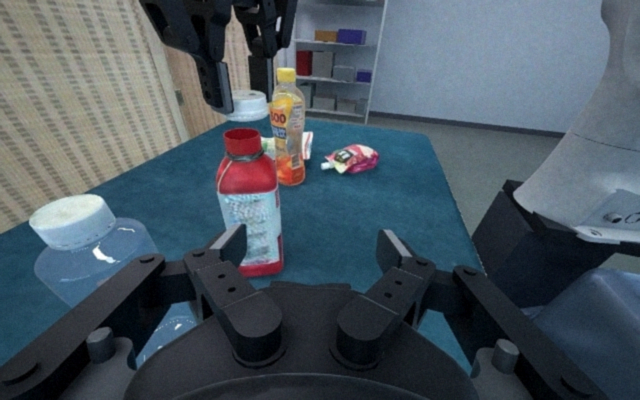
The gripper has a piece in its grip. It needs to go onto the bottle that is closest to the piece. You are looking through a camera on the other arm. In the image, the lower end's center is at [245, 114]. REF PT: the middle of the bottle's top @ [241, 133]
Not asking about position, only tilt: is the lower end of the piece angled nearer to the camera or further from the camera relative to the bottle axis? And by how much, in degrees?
further, 1°
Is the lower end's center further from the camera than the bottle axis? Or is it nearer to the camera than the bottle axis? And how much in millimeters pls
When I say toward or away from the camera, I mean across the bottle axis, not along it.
Unclear from this view: probably between 7.0 mm nearer and 5.0 mm further. I'd look again from closer, or from another side.
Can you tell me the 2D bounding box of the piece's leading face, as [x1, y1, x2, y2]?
[222, 108, 267, 121]
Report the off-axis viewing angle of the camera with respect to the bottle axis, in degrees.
71°
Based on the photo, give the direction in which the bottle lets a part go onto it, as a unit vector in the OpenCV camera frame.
[-0.06, 0.81, 0.58]
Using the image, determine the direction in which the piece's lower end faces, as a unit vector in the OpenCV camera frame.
[-0.04, 0.80, 0.60]
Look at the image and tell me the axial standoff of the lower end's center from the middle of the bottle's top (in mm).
17.8 mm
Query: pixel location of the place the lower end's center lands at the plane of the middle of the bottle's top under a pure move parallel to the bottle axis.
[248, 133]
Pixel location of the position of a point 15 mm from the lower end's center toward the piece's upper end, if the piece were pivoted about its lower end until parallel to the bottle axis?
[243, 97]
